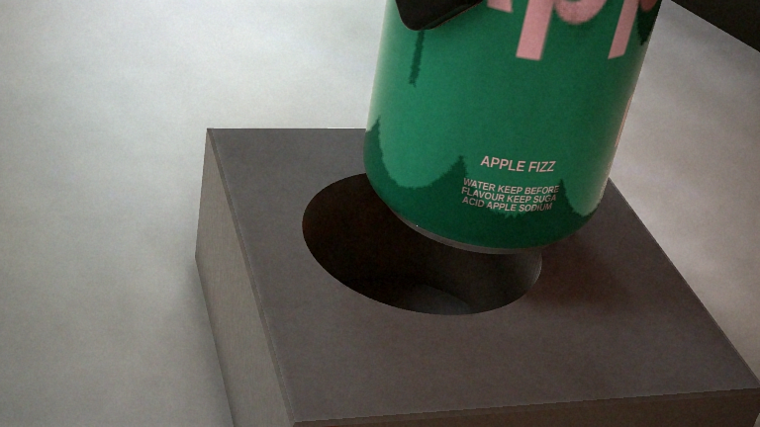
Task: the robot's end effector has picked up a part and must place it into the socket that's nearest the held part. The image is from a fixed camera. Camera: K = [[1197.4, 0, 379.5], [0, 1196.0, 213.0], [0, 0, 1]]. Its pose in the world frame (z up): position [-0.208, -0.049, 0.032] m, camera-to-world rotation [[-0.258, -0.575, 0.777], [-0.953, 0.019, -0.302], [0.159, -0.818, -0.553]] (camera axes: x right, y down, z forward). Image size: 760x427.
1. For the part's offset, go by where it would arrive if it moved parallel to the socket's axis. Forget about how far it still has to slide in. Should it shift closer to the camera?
Yes

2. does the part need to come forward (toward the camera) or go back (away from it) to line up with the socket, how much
forward, 9.0 mm

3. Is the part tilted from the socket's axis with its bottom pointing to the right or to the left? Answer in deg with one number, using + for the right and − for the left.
+1

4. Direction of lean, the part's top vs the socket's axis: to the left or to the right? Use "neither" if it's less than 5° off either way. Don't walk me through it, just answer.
neither

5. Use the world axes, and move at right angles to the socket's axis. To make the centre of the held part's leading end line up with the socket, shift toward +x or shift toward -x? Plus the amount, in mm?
3.8 mm -x

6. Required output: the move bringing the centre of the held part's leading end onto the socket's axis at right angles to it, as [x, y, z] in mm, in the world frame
[-3.8, 13.1, 0.0]

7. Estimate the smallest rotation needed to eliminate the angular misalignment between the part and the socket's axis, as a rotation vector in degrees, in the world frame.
[1, 1, 0]

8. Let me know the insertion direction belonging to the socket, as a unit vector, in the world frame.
[0.00, 0.00, -1.00]

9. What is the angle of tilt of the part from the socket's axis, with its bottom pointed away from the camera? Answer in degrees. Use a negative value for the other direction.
+2

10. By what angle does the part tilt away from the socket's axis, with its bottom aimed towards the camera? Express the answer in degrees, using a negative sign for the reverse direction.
-2

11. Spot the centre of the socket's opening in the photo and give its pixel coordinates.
[422, 237]

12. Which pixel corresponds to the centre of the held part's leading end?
[476, 194]

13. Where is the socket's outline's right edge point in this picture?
[541, 265]

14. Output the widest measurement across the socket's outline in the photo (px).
243

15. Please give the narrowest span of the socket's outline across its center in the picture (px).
137

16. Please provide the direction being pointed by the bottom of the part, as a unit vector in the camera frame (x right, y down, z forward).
[-0.14, 0.80, 0.58]

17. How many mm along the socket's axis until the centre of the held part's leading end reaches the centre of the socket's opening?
9.4 mm

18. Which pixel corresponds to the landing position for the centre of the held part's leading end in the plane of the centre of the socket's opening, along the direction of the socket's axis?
[468, 226]

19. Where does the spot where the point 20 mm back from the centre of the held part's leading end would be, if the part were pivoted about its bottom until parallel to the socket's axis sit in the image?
[493, 123]

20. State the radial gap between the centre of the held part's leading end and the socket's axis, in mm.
13.6

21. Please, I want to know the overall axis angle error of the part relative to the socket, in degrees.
2
